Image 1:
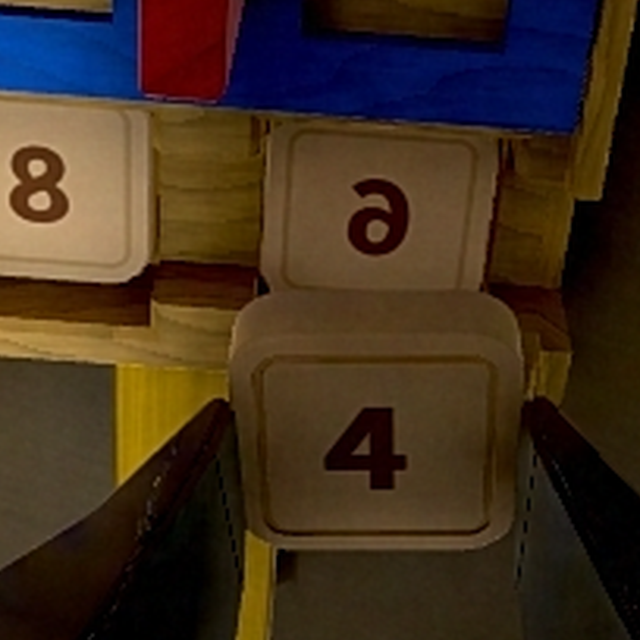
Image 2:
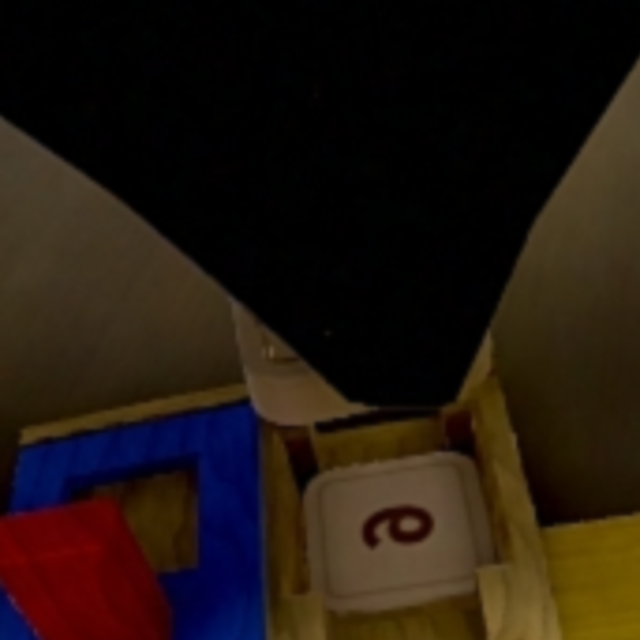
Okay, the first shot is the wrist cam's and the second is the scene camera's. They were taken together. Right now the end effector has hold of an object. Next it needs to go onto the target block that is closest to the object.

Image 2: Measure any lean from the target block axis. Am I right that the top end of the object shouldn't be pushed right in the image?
Yes
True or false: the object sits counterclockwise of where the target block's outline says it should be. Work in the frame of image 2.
True.
